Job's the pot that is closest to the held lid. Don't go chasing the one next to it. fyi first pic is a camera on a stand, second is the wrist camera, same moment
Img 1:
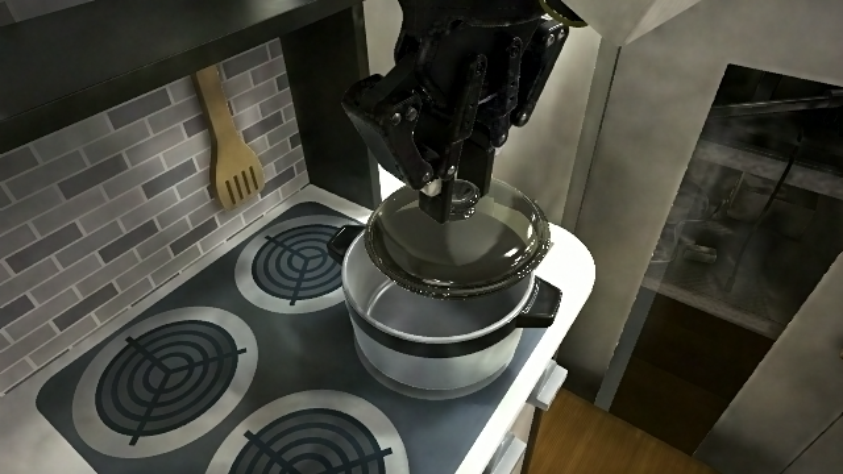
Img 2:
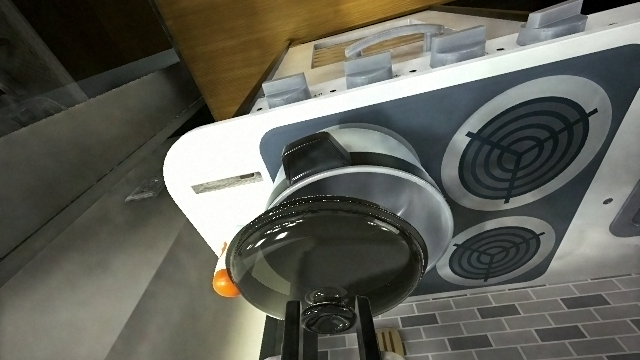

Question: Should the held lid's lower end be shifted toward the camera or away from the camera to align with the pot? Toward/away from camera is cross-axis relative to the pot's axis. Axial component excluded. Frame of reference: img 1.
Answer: Toward
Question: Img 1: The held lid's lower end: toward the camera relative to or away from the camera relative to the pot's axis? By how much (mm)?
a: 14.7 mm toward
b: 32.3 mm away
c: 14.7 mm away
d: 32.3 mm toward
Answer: c
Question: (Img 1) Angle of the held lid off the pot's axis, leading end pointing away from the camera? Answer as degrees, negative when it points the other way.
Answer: -1
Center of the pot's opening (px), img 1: [437, 263]
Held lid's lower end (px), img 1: [456, 239]
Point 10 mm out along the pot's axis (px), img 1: [437, 251]
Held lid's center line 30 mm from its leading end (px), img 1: [455, 202]
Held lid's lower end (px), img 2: [326, 259]
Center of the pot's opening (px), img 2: [354, 246]
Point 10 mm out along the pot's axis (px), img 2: [356, 259]
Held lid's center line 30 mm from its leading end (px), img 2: [328, 307]
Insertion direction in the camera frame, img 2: [0.00, -0.59, 0.81]
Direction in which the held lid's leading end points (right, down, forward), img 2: [-0.01, -0.62, 0.78]
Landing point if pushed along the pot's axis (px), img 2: [325, 249]
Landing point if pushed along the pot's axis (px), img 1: [455, 247]
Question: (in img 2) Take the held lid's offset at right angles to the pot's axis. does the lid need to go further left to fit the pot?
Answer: no
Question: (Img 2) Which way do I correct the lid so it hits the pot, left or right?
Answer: right
